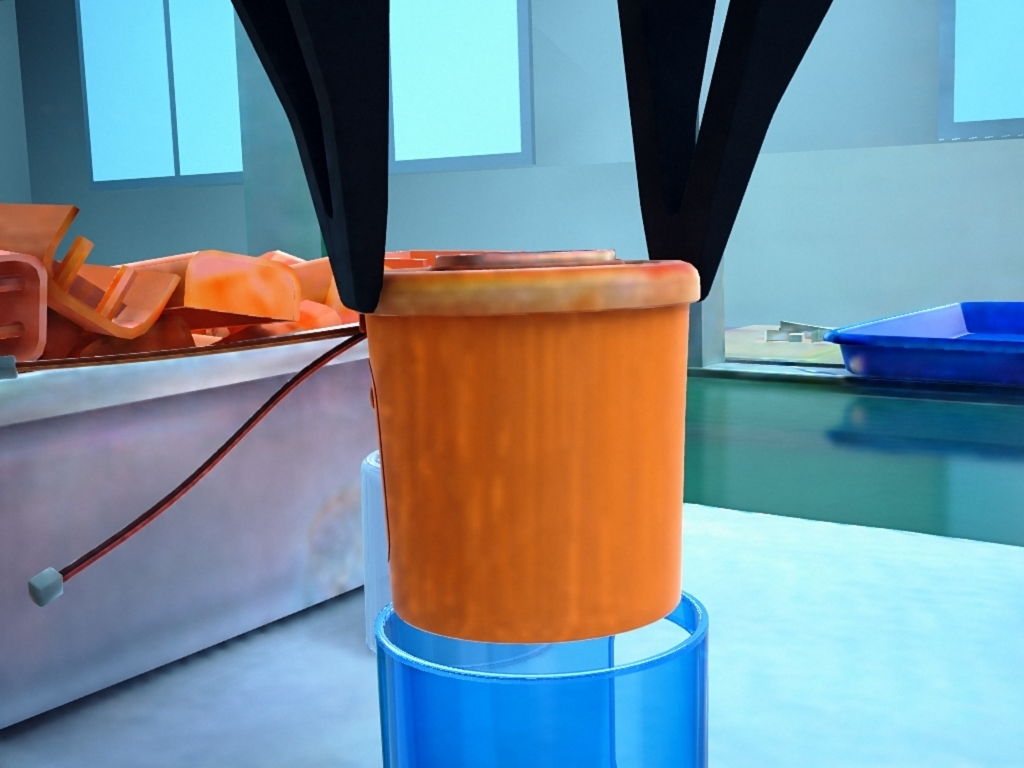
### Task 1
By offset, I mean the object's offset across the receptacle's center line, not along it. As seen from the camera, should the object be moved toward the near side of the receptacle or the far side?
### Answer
near

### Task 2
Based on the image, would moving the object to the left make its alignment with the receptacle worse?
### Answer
Yes
